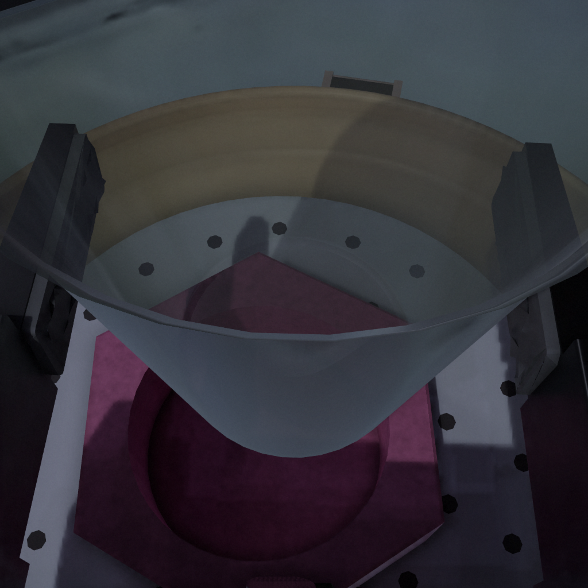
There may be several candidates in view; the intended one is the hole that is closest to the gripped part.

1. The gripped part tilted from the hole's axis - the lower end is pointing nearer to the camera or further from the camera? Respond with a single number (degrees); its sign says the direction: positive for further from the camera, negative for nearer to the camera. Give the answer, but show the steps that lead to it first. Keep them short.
Lower end at [295, 342]
50 mm back along its center line: [295, 246]
If it were straight, that would be at [292, 228]
The difference has a component of 17.8 px nearer to the camera
At about 4.8 px/mm, that's 17.8 / 4.8 = 3.7 mm
Its tail end leans asin(3.7 / 50) = 4° that way, so its lower end points further from the camera
So: 4

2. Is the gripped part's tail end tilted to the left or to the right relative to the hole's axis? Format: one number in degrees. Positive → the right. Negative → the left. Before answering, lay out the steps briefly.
Lower end at [295, 342]
50 mm back along its center line: [295, 246]
If it were straight, that would be at [292, 228]
The difference has a component of 1.6 px to the right
At about 5.65 px/mm, that's 1.6 / 5.65 = 0.3 mm
Its tail end leans asin(0.3 / 50) = 0° that way
So: 0

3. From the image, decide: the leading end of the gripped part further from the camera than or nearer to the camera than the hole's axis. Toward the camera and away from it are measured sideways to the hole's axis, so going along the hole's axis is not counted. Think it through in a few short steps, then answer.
Lower end at [295, 342], hole at [258, 422]
Gap along the axis ≈ 11.4 mm
Pushed straight in, it lands at [295, 360]
Its miss has a component of 58.0 px further from the camera
Scale that way ≈ 3.79 px/mm
Offset = 58.0 / 3.79 = 15.3 mm
So: further
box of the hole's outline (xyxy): [128, 306, 389, 560]
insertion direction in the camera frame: [0.01, 0.47, 0.88]
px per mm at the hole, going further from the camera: 4.0
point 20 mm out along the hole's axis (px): [253, 394]
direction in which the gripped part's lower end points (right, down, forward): [0.00, 0.40, 0.92]
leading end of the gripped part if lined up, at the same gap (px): [255, 407]
